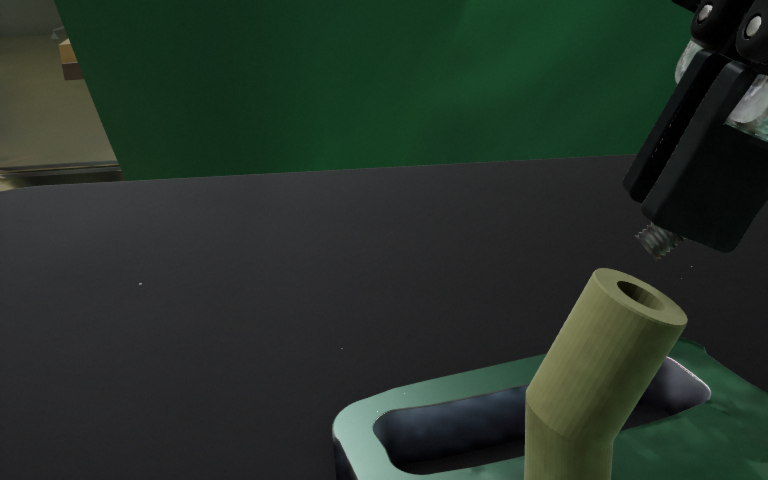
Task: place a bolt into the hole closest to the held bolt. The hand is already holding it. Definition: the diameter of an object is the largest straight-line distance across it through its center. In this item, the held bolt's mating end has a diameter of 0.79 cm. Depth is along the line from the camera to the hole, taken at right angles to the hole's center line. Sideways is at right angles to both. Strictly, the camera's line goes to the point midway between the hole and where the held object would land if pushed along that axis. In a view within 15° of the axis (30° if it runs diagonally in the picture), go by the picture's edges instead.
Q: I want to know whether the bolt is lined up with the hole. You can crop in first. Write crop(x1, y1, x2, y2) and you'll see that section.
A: crop(560, 210, 700, 350)
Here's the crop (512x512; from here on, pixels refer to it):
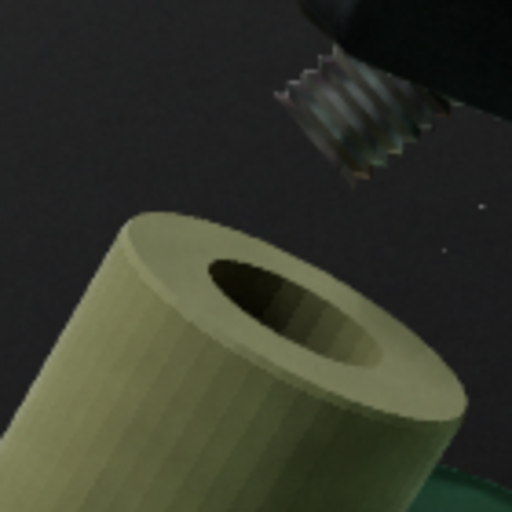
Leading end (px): [313, 141]
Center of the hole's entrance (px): [295, 312]
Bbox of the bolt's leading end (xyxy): [272, 93, 355, 190]
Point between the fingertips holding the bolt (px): [408, 45]
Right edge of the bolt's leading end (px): [355, 190]
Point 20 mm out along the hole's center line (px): [463, 34]
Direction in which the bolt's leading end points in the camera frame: [-0.74, 0.63, 0.23]
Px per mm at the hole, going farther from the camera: 4.6
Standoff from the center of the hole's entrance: 8.0 mm
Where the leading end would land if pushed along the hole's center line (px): [252, 246]

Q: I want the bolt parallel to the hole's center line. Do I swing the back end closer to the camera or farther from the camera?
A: Closer

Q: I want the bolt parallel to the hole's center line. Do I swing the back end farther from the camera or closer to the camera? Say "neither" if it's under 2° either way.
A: Closer

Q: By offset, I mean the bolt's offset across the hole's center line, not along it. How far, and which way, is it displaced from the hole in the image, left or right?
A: 4.3 mm left

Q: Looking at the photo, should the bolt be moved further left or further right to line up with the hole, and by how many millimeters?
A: Further right, 4.3 mm

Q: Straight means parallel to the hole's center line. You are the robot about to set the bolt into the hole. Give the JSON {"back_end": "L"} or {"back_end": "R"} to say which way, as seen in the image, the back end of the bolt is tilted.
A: {"back_end": "R"}

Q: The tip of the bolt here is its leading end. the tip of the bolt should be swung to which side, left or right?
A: right

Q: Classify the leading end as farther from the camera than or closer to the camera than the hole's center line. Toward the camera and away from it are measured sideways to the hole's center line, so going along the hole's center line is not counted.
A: Farther

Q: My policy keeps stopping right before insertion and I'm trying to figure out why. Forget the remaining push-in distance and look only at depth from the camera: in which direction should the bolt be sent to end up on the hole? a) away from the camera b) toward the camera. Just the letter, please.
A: b
